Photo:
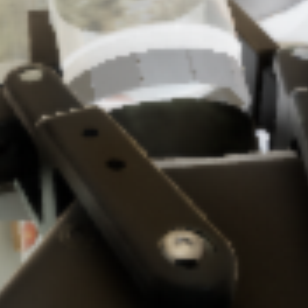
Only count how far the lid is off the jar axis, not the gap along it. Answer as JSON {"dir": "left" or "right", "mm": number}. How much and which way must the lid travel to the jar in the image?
{"dir": "right", "mm": 2.4}
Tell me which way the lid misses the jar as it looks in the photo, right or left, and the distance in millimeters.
Left, 2.4 millimeters
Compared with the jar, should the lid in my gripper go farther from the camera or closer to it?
It should go closer to the camera.
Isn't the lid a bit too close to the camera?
No
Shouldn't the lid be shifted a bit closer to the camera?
Yes
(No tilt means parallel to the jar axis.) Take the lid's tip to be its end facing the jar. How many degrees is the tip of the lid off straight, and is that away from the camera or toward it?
4.0°, away from the camera
